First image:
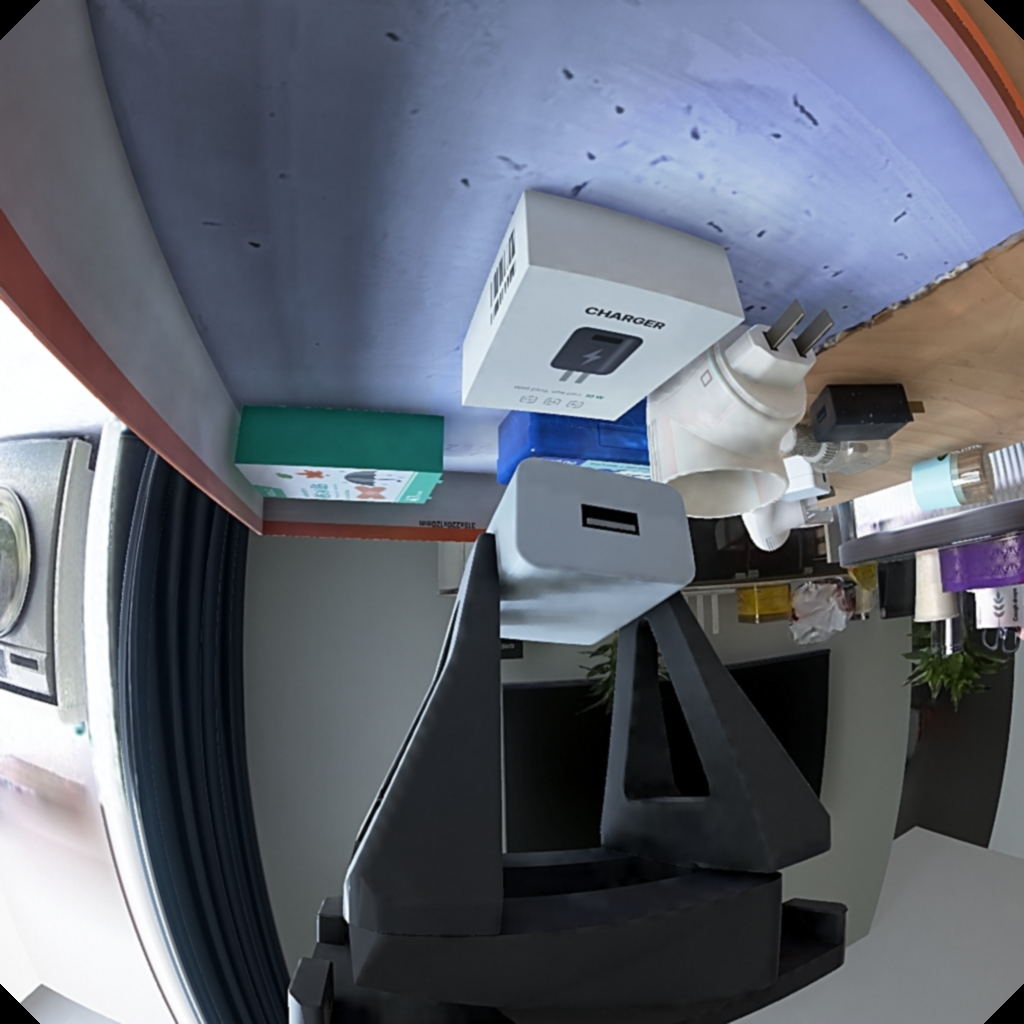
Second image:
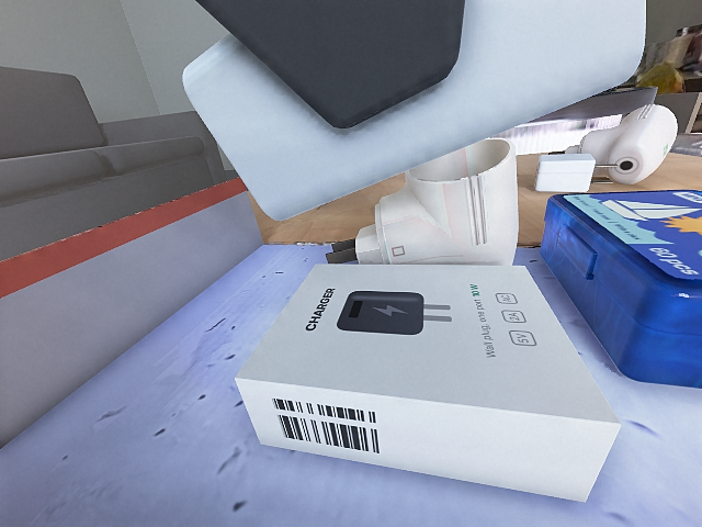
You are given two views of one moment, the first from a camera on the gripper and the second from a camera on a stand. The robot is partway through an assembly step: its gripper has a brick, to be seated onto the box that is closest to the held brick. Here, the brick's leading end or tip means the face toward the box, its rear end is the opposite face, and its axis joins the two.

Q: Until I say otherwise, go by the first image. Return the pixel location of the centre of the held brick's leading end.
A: [566, 522]
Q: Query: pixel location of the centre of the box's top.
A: [585, 364]
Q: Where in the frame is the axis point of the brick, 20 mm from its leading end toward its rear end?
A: [568, 597]
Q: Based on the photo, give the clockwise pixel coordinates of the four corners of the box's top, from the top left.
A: [527, 263], [747, 319], [615, 421], [460, 406]
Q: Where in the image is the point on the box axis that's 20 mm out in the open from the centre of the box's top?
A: [590, 431]
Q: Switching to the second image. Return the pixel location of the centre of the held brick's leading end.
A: [416, 140]
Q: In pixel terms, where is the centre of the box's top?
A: [406, 311]
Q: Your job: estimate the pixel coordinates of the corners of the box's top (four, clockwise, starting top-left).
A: [315, 263], [525, 264], [626, 427], [231, 379]
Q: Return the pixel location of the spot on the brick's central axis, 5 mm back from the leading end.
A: [407, 113]
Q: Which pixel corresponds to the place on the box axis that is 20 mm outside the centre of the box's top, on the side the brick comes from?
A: [404, 244]
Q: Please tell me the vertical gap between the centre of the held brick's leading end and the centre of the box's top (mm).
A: 44 mm
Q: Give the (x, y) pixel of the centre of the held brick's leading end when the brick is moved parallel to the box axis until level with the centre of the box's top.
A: [418, 328]
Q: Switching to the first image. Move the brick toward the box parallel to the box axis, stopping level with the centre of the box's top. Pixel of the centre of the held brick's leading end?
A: [558, 366]
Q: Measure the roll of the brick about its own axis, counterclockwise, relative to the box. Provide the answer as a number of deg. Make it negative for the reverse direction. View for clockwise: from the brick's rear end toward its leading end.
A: 1
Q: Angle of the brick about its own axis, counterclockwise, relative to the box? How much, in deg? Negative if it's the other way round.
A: 1
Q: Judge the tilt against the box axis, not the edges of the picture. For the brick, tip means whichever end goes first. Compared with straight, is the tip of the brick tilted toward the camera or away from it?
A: The tip is tilted 20° away from the camera.
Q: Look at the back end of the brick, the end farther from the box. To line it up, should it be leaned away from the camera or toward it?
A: Away
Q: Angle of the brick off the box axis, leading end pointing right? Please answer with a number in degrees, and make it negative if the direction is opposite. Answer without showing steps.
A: 0
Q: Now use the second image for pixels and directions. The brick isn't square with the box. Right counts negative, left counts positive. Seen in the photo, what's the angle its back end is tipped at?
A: 19°
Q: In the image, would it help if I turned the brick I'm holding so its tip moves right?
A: No
